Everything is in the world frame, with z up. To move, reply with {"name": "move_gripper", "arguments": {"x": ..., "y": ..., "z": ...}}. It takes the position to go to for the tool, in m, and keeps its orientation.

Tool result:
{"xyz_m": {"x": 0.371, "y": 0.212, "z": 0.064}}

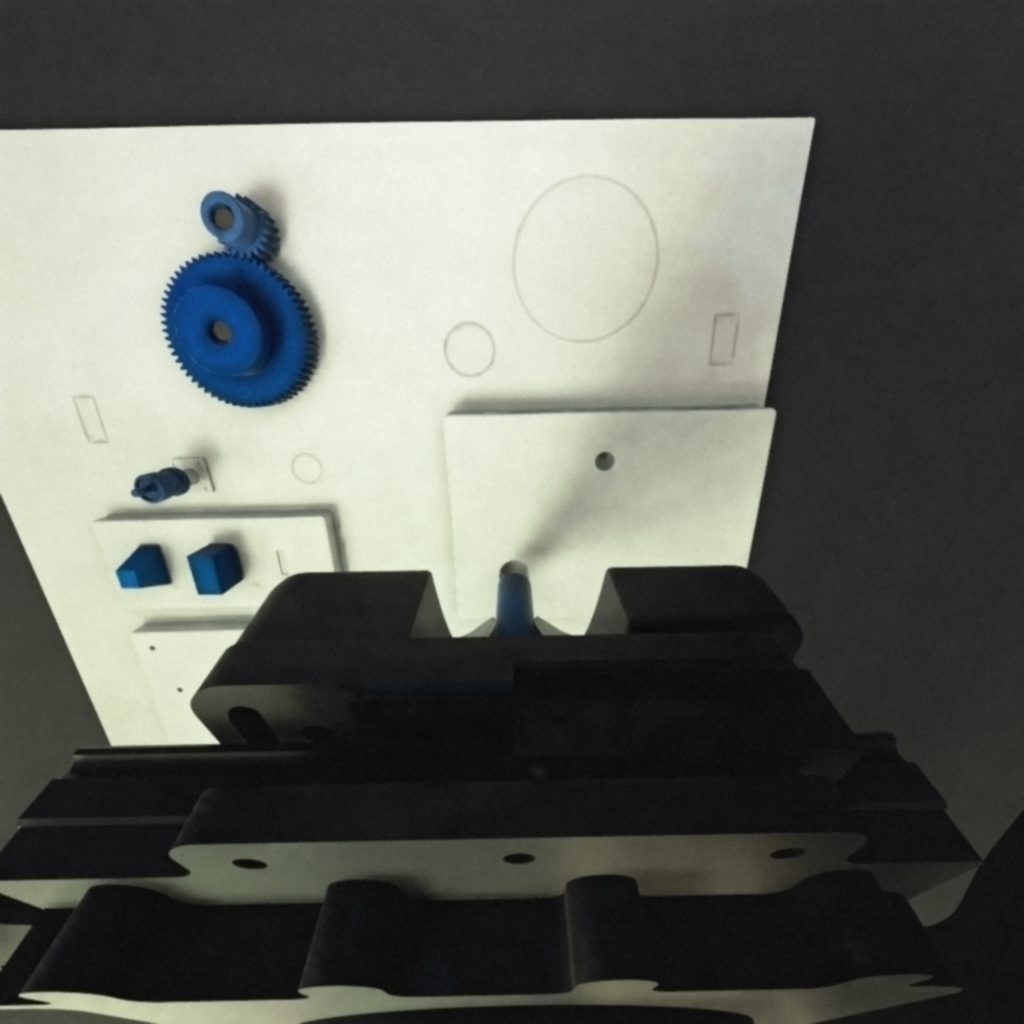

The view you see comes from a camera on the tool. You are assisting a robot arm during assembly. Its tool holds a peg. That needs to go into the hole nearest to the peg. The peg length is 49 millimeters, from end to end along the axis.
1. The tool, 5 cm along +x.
{"name": "move_gripper", "arguments": {"x": 0.421, "y": 0.212, "z": 0.064}}

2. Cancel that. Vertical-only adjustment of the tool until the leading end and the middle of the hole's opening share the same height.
{"name": "move_gripper", "arguments": {"x": 0.371, "y": 0.212, "z": 0.049}}
